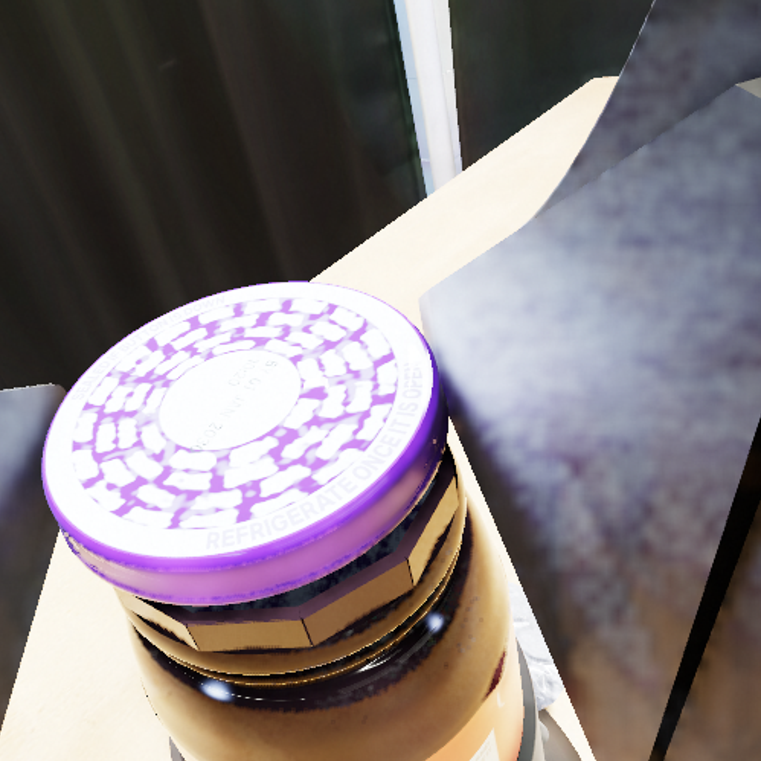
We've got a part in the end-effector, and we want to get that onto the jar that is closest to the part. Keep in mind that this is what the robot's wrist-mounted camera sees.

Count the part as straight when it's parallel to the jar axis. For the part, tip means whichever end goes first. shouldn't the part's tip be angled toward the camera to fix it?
yes

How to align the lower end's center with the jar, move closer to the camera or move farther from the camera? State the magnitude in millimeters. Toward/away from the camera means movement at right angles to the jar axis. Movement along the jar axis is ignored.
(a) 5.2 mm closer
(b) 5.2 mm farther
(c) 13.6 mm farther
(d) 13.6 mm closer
a

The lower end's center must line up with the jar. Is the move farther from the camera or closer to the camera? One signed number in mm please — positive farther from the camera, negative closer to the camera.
-5.2

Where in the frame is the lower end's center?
x=240, y=427

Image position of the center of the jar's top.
x=261, y=461

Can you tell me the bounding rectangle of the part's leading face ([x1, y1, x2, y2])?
[56, 312, 449, 608]

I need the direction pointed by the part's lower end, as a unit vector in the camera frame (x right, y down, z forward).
[0.30, 0.77, 0.56]

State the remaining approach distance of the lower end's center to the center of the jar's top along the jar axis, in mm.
4.0 mm

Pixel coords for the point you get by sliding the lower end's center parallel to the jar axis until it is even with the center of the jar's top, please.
x=247, y=444
